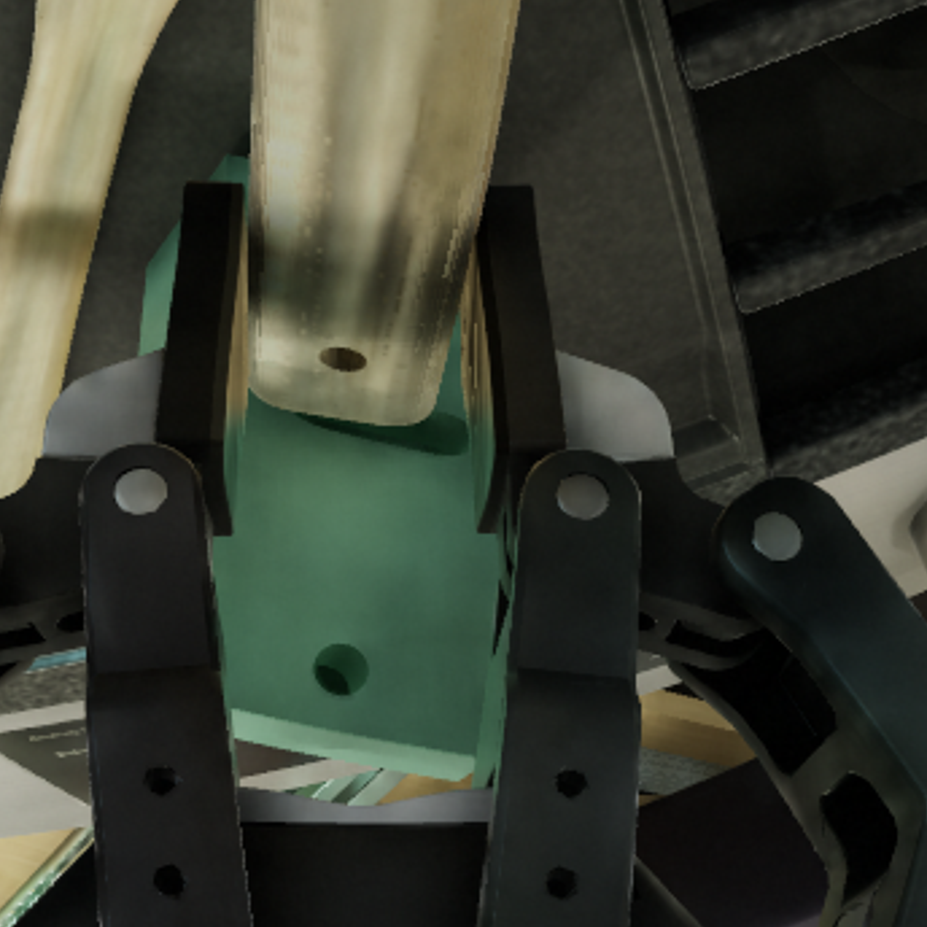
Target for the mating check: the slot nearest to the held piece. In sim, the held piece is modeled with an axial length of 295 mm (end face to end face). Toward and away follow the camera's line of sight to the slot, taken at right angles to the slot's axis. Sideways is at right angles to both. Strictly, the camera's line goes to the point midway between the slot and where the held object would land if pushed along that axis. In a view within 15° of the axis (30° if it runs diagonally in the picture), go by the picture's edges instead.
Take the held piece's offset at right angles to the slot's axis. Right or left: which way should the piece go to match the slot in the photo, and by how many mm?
Right, 7 mm

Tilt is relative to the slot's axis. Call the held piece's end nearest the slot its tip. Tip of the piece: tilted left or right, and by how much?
Right by 8°

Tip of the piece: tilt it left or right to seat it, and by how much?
Left by 8°

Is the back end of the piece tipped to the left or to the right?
left

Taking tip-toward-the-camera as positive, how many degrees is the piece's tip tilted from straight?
-8 degrees
